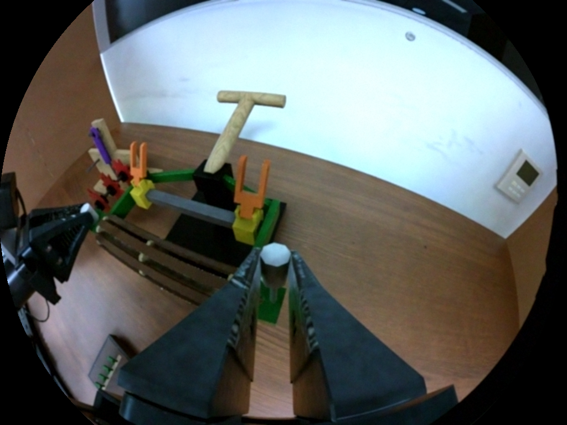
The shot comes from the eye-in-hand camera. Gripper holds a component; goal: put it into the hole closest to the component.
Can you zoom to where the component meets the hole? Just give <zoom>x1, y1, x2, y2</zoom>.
<zoom>220, 240, 320, 340</zoom>
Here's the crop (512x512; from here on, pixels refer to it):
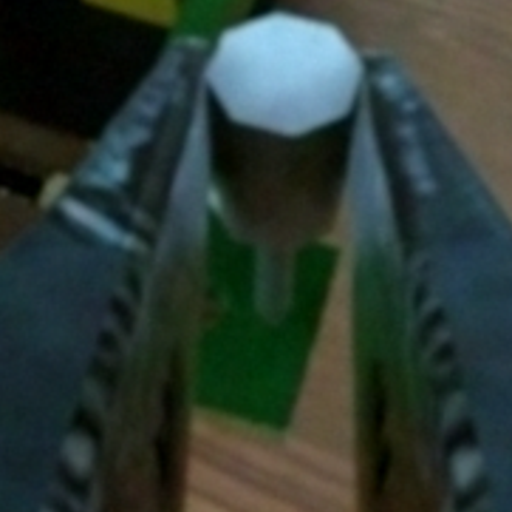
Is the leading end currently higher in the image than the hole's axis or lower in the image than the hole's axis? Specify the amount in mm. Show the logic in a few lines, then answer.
Leading end at (271, 320), hole at (204, 304)
Gap along the axis ≈ 2.6 mm
Pushed straight in, it lands at (271, 323)
Its miss has a component of 16.6 px down in the image
Scale that way ≈ 6.88 px/mm
Offset = 16.6 / 6.88 = 2.4 mm
So: 2.4 mm lower
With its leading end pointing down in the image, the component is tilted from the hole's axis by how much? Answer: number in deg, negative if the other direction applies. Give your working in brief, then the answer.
Leading end at (271, 320)
50 mm back along its center line: (283, 97)
If it were straight, that would be at (273, 211)
The difference has a component of 119.8 px up in the image
At about 9.9 px/mm, that's 119.8 / 9.9 = 12.1 mm
Its tail end leans asin(12.1 / 50) = 14° that way, so its leading end points down in the image
So: 14
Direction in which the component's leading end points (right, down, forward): [-0.06, 0.79, 0.62]
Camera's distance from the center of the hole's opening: 14.4 cm
